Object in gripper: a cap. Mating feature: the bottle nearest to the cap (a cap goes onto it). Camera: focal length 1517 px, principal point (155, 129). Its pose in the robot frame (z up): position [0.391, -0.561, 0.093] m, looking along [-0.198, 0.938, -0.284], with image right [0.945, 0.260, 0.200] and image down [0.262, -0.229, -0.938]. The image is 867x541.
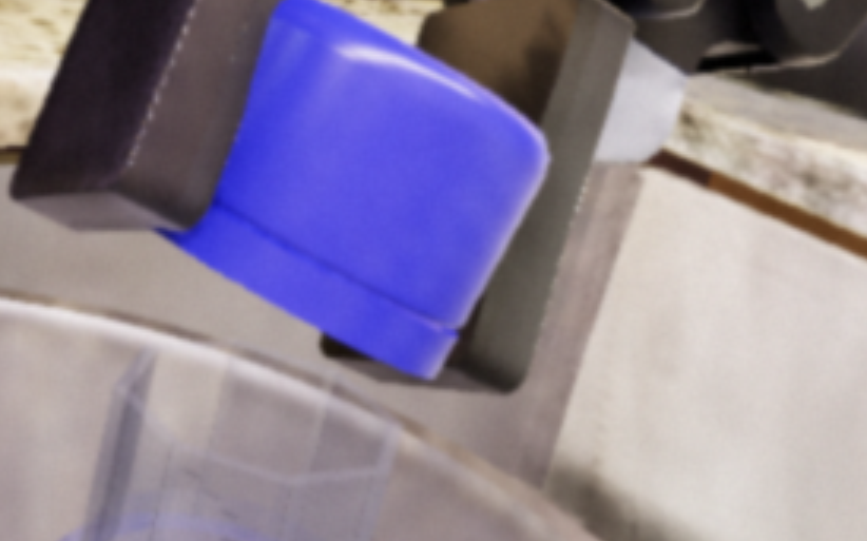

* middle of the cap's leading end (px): (271, 283)
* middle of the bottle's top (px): (260, 405)
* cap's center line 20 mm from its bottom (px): (385, 80)
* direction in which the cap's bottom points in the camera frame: [-0.49, 0.87, 0.03]
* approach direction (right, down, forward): [-0.20, 0.94, 0.28]
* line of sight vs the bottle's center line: 64.4°
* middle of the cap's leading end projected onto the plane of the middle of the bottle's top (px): (244, 394)
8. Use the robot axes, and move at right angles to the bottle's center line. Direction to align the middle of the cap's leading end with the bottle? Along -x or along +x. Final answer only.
+x
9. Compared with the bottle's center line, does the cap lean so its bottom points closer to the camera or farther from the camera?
closer
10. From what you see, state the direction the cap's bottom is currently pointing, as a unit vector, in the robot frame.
[-0.24, -0.30, -0.93]
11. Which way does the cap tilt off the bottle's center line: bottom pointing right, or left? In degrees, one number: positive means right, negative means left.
-15.4
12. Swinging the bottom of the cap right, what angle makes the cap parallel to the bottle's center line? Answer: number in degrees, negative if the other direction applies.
+15.4
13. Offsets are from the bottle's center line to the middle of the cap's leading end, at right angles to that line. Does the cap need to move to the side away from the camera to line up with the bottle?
No
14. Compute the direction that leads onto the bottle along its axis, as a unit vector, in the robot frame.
[0.00, 0.00, -1.00]
